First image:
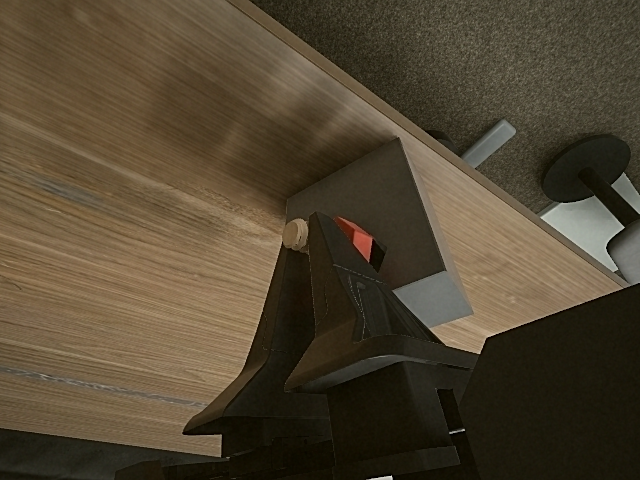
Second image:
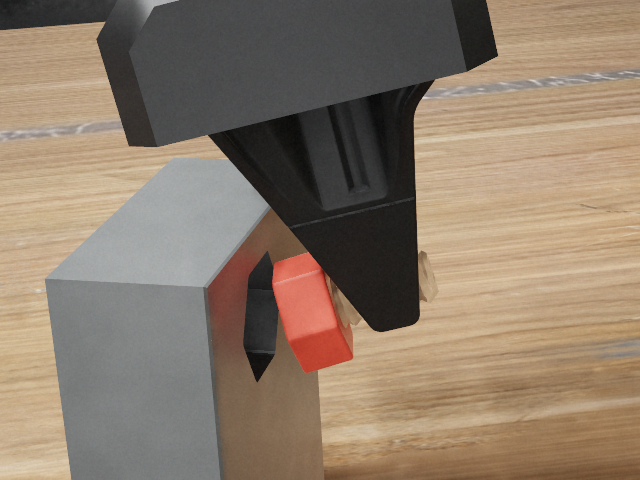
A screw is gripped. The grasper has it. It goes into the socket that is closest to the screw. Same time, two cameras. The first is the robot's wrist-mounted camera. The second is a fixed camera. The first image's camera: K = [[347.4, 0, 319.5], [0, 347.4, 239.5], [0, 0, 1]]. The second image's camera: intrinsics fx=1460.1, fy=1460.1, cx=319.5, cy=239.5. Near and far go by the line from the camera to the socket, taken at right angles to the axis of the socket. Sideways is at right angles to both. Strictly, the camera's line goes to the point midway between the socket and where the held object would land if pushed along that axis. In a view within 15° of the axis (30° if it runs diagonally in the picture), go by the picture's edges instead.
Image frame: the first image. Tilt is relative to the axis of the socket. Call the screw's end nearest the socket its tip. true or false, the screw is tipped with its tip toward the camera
false
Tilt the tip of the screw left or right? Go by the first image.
Left
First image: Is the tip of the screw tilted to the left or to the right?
The tip is tilted to the right.
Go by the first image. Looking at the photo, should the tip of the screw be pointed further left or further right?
It should be pointed further left.
